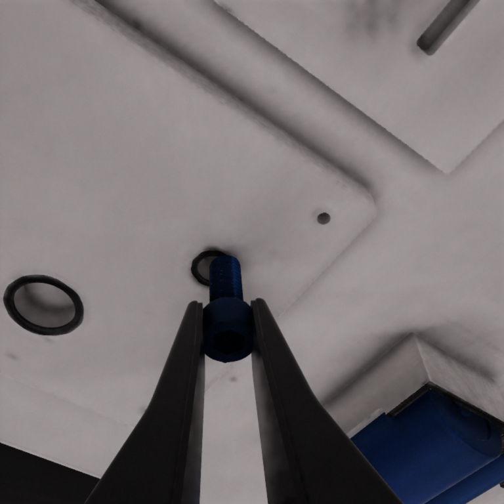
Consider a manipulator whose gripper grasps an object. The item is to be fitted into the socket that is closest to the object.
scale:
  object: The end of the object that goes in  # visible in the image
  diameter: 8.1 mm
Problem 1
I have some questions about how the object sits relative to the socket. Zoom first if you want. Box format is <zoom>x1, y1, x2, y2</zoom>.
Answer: <zoom>170, 200, 320, 350</zoom>
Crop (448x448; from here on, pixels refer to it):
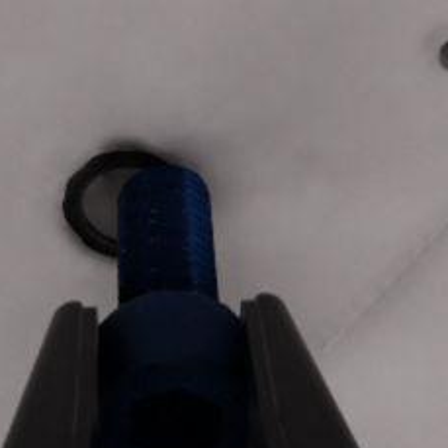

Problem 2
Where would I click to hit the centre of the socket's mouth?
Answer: (130, 208)

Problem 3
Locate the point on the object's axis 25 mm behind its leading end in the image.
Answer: (173, 395)

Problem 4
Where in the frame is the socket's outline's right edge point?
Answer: (179, 211)

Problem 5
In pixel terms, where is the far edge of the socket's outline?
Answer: (127, 247)

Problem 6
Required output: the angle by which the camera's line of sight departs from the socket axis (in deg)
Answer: 36 deg

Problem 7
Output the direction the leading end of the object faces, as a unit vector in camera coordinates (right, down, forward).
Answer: [-0.07, -0.56, 0.82]

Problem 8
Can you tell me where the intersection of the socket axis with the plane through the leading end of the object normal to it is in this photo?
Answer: (129, 219)

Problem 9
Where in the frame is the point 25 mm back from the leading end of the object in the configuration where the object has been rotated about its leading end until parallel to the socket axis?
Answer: (150, 396)

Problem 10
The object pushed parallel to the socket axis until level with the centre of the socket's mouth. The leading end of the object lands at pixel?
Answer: (164, 187)

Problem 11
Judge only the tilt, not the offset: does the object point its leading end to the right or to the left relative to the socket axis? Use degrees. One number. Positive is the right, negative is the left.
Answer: -4

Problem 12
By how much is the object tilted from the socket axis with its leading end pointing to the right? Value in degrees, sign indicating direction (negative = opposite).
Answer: -4

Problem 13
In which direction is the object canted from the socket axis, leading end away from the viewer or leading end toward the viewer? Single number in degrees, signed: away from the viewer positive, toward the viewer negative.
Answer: 0

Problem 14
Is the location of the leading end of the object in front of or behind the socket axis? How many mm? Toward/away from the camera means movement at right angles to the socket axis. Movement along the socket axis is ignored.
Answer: In front, 2.6 mm

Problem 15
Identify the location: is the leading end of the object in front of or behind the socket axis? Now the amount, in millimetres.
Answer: In front, 2.6 mm

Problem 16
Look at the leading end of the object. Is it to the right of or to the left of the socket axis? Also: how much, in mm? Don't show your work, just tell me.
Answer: Right, 2.9 mm
